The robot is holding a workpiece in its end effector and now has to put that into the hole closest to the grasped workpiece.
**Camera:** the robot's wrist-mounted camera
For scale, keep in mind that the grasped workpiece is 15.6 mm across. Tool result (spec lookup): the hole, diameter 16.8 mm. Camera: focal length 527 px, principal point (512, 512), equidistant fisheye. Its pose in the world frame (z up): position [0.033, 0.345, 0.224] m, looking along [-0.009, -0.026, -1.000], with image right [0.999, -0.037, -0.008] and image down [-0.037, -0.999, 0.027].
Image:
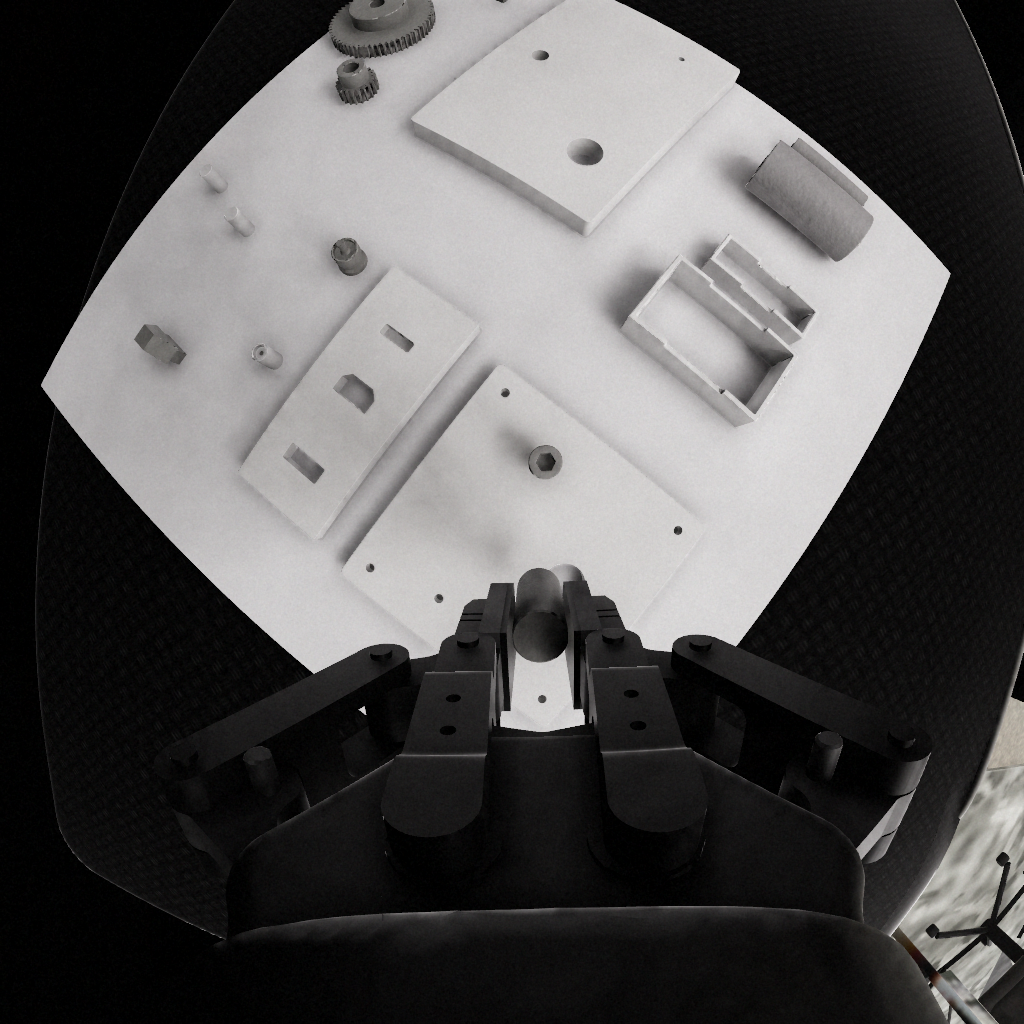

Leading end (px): (538, 588)
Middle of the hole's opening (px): (564, 584)
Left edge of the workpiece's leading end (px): (517, 588)
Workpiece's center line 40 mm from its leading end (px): (539, 626)
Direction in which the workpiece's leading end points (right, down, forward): [0.04, -0.13, 0.99]
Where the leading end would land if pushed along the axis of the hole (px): (536, 579)
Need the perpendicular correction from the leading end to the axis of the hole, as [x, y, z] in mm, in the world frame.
[11.1, -2.6, 0.0]
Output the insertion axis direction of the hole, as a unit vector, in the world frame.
[0.00, 0.00, -1.00]
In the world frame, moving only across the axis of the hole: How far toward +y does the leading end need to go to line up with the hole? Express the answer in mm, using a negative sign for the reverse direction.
-2.6
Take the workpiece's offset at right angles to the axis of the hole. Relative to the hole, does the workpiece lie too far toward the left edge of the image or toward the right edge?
It lies too far toward the left edge.
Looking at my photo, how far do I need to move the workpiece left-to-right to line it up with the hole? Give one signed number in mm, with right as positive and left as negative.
+11.2 mm
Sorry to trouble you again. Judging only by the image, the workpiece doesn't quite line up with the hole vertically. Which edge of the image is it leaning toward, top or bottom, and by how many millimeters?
Top, 2.1 mm
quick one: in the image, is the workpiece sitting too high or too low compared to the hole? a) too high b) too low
a
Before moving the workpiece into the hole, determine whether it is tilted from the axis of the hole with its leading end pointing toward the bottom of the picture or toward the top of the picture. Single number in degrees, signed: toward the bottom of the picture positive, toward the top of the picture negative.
-6
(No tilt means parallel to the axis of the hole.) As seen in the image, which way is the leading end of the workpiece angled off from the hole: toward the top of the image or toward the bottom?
top
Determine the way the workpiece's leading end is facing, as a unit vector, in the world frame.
[0.04, 0.10, -0.99]
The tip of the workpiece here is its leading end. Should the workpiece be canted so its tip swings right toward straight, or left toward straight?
Left
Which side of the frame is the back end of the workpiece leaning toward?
Left
